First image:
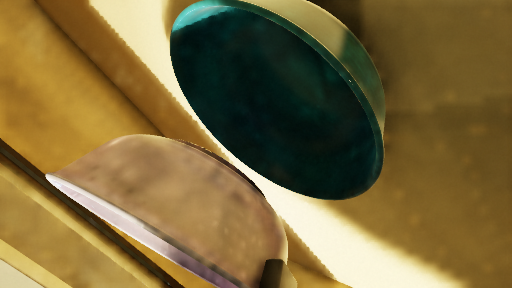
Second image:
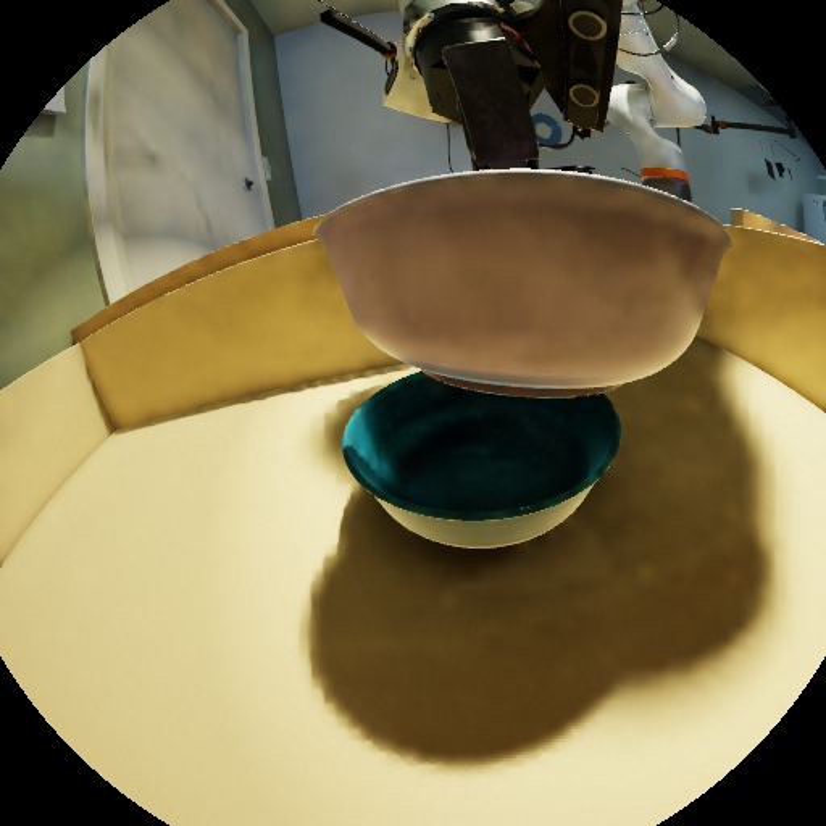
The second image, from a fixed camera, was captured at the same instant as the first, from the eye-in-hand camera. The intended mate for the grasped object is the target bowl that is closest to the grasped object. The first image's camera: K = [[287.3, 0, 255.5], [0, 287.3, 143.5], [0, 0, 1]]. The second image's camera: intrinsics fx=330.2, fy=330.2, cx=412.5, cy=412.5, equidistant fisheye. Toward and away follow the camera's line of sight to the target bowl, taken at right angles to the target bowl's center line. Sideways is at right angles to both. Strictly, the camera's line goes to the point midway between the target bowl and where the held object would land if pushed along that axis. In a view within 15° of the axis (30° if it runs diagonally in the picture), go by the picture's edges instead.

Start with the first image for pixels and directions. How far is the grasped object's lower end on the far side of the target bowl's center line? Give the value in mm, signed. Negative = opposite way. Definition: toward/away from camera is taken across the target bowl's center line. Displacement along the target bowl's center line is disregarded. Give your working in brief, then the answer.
The first image: leading end at (212, 179), target bowl at (260, 121)
The second image: leading end at (522, 360), target bowl at (480, 412)
Let g be the gap along the axis, d the offset away from the first image's camera, and s the offset to the right in the first image
s ≈ 0.9 mm
In the first image it looks 40.2 mm out along the axis: 0.86 g + 0.51 d = 40.2
In the second image it looks 15.2 mm out along the axis: 0.87 g - 0.42 d + 0.26 s = 15.2
Solving: g = 30.5 mm, d = 27.5 mm
So: 27.5
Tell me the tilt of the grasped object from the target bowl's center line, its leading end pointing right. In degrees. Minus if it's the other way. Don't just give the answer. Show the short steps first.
Leading end at (212, 179)
30 mm back along its center line: (179, 230)
If it were straight, that would be at (172, 225)
The difference has a component of 8.5 px right
At about 2.07 px/mm, that's 8.5 / 2.07 = 4.1 mm
Its back end leans asin(4.1 / 30) = 8° that way, so its leading end points left
So: -8
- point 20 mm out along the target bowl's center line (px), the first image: (236, 149)
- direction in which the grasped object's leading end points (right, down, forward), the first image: [0.45, -0.76, 0.47]
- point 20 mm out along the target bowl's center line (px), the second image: (476, 368)
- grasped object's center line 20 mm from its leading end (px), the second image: (524, 297)
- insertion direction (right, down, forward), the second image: [0.17, 0.86, 0.48]
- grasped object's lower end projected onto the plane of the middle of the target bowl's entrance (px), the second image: (523, 440)
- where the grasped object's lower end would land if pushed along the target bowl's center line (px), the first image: (246, 140)
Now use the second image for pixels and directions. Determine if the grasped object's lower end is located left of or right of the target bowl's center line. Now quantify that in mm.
16.6 mm right
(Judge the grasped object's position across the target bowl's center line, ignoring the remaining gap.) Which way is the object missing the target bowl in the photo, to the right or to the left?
It's missing it to the right.
